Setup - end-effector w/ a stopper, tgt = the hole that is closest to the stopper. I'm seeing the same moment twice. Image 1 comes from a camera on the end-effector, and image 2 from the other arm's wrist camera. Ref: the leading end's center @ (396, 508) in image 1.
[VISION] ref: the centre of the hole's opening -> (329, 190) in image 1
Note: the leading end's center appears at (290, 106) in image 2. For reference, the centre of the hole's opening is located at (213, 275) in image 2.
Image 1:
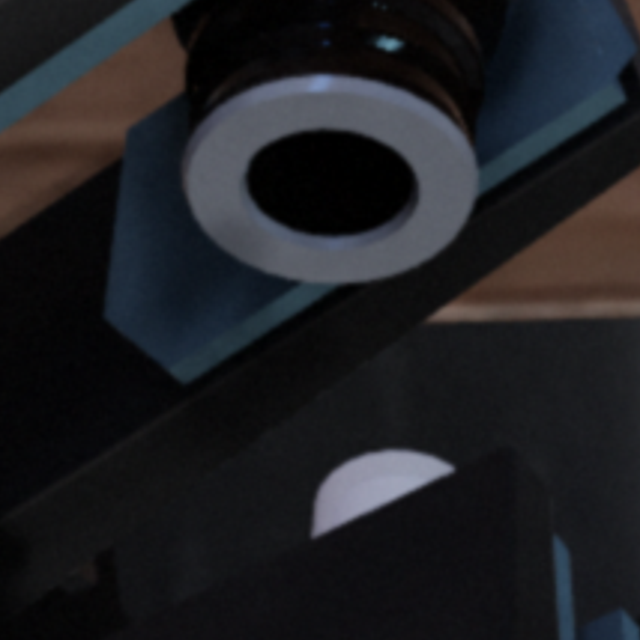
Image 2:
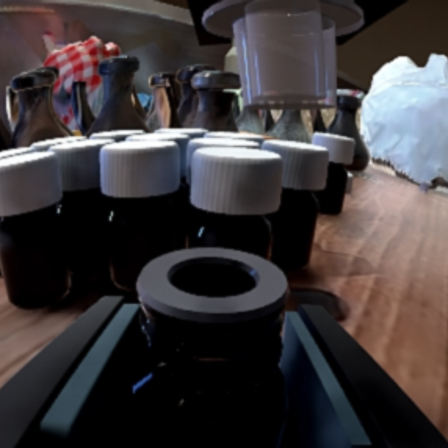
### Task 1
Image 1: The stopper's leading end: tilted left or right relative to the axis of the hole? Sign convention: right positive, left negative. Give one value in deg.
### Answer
-1

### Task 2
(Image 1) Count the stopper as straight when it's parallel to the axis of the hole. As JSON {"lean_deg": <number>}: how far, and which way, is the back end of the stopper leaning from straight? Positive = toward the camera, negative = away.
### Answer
{"lean_deg": 9}

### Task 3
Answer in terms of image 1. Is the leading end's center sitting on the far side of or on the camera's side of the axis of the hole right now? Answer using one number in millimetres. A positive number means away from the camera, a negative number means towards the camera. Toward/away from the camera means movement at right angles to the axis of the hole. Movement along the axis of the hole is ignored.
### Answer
5.5
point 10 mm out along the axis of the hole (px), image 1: (324, 308)
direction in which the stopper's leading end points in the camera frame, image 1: [0.05, -0.62, 0.78]
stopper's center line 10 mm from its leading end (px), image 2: (283, 23)
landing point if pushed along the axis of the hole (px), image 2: (271, 276)
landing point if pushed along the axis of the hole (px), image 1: (401, 249)
